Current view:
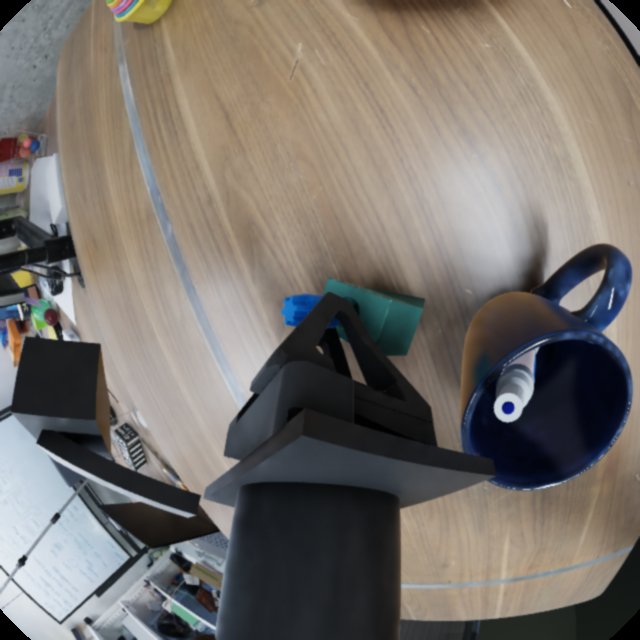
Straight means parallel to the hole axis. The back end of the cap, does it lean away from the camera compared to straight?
Yes

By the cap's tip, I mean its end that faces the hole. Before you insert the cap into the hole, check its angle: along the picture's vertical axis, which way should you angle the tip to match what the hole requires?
Down

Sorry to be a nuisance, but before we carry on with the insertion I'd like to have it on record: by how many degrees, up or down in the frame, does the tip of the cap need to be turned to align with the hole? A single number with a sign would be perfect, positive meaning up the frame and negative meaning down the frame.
-4.9°

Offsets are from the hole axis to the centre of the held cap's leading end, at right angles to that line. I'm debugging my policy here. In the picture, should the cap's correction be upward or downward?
Upward

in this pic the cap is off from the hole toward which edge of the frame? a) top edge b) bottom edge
b

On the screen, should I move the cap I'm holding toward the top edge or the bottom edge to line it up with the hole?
top
